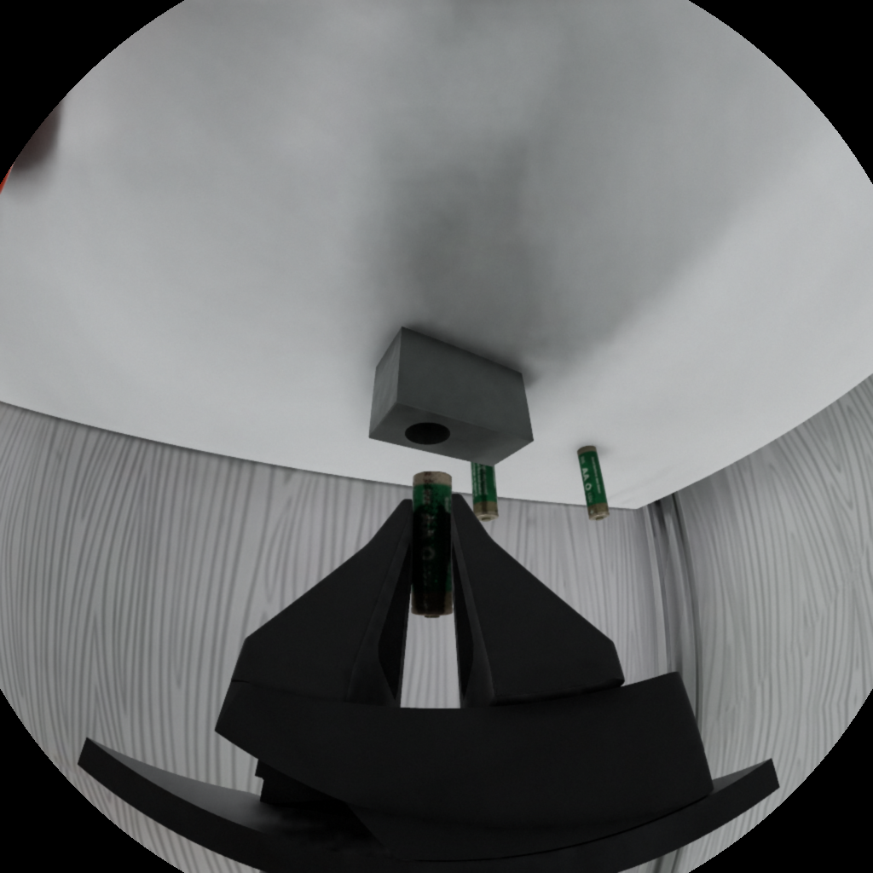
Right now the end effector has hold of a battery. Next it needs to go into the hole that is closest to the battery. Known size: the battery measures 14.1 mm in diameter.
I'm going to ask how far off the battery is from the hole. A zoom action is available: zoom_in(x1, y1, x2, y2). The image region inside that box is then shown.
zoom_in(280, 380, 550, 650)
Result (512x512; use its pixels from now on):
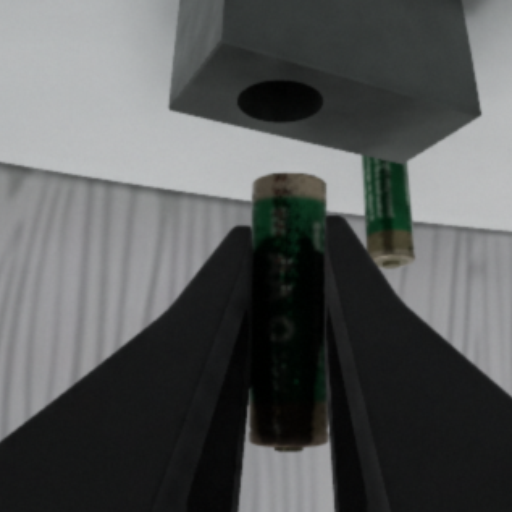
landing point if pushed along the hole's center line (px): (288, 107)

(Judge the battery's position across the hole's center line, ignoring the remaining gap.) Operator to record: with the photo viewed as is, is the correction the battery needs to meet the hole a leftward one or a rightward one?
Leftward

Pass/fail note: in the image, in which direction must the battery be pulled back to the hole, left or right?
Left
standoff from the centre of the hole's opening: 15.9 mm
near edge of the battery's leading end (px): (289, 169)
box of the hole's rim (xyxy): [237, 80, 323, 122]
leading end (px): (289, 180)

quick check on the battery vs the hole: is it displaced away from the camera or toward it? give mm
away from the camera, 2.1 mm

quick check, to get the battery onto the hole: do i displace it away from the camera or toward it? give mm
toward the camera, 2.1 mm
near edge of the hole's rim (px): (279, 80)

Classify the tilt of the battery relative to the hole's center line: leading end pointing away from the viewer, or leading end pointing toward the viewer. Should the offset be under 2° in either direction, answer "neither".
toward

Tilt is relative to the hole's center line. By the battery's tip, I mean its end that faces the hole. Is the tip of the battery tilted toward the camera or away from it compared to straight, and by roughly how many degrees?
Toward the camera, 6°
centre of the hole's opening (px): (280, 102)
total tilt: 6°
